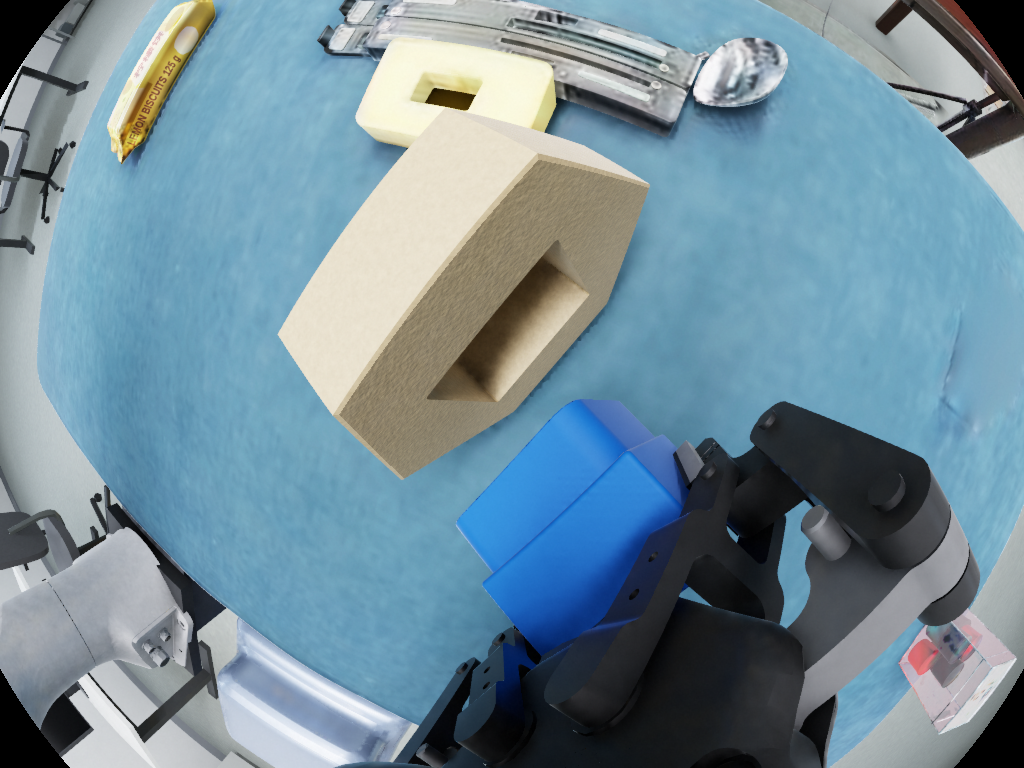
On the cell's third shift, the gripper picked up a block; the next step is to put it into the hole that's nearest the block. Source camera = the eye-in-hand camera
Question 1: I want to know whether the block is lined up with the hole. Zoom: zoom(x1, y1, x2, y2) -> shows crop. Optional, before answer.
zoom(190, 110, 700, 620)
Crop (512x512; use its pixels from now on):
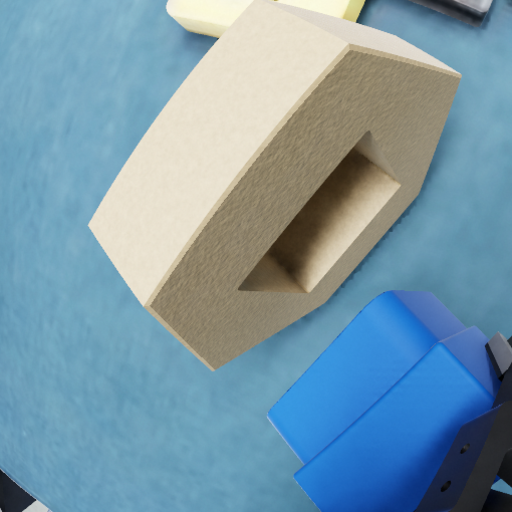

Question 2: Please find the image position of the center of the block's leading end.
x=356, y=351

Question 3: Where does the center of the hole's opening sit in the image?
x=332, y=228

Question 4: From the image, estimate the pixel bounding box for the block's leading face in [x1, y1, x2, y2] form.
[257, 288, 435, 422]

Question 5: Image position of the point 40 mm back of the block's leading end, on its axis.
x=433, y=437

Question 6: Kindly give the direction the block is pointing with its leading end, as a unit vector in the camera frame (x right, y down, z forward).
[-0.62, -0.68, 0.39]

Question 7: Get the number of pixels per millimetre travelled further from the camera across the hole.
0.9

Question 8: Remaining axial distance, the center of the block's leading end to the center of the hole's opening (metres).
0.039 m

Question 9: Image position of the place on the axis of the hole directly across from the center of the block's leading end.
x=409, y=297

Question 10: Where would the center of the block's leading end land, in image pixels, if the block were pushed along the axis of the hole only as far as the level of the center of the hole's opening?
x=281, y=277

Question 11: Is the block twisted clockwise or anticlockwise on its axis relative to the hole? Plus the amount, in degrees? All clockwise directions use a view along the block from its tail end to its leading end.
Anticlockwise, 7°

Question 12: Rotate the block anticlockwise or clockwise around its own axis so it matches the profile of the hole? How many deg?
Clockwise, 7°

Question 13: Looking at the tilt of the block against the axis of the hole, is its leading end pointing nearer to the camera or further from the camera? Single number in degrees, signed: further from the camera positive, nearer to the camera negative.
7

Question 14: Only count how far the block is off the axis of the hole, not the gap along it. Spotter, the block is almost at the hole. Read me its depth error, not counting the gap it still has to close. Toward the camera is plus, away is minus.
+3 mm

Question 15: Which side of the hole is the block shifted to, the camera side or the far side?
The camera side, 3 mm.

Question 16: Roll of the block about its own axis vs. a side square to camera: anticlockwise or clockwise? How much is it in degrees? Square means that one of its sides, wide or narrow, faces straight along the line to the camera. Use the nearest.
Anticlockwise, 23°
